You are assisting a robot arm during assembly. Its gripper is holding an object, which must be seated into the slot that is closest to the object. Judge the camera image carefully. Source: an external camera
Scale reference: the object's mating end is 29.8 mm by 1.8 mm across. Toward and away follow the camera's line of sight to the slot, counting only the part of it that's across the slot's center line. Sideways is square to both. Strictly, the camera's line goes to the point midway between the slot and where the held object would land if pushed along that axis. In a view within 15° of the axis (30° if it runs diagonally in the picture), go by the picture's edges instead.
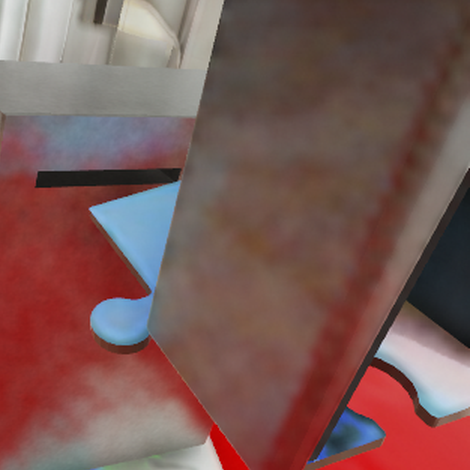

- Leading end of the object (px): [162, 187]
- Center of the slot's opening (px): [111, 177]
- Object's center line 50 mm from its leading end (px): [402, 433]
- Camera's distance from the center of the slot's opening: 10.5 cm
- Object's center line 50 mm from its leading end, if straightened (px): [435, 410]
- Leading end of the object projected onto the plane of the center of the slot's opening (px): [140, 169]

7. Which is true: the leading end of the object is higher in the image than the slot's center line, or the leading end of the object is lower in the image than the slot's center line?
Higher

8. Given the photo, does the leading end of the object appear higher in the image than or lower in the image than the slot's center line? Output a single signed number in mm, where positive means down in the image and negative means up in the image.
-5

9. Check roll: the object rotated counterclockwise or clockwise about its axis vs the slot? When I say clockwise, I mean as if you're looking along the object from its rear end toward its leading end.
Counterclockwise

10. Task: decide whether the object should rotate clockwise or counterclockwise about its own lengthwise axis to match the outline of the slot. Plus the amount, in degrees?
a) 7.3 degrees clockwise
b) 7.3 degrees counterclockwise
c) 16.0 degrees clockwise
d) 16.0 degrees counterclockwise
c

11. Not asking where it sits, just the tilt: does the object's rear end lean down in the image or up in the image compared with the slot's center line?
Down

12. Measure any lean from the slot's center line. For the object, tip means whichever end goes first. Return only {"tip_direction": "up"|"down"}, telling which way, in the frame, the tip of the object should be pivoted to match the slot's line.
{"tip_direction": "down"}

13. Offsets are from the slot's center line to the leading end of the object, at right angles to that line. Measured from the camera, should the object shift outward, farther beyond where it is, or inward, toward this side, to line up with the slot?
Inward

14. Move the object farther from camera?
No

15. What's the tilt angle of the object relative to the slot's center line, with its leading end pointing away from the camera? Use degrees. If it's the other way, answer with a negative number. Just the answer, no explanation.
0.4

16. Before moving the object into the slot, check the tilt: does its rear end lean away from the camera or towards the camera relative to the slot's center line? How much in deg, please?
Towards, 0.4 degrees
